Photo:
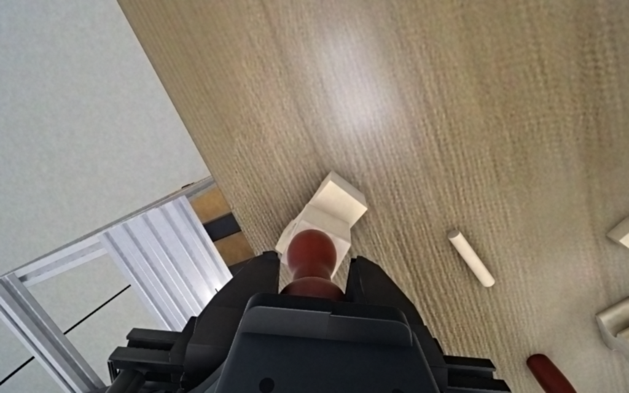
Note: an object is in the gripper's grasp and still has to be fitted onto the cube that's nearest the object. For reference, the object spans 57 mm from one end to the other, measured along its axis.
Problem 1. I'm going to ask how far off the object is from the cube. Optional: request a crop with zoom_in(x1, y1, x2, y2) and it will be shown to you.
zoom_in(230, 130, 400, 300)
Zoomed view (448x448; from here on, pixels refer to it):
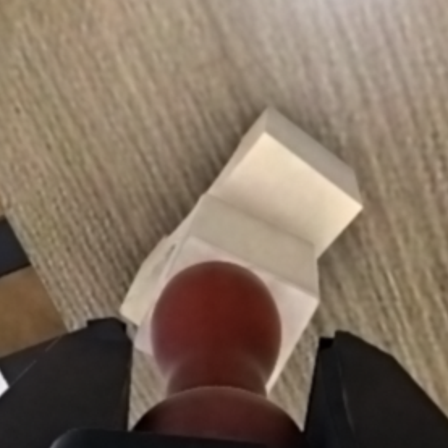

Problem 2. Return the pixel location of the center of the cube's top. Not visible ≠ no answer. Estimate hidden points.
(224, 326)

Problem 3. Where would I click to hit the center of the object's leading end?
(215, 314)

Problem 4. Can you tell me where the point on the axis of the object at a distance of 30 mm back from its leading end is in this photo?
(215, 407)

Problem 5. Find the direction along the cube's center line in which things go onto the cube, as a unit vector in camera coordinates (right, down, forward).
[0.10, -0.30, 0.95]

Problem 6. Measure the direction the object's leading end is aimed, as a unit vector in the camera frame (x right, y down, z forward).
[-0.01, -0.31, 0.95]

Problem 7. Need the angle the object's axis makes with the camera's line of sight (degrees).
29.1 degrees

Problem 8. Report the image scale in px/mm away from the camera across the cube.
4.4

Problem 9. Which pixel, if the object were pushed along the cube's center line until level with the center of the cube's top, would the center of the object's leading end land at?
(217, 306)

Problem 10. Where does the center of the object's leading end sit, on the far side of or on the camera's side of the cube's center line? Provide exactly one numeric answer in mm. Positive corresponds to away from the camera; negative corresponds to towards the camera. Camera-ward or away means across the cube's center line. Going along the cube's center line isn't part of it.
-4.0

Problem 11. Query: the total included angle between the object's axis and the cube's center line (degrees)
6.2 degrees
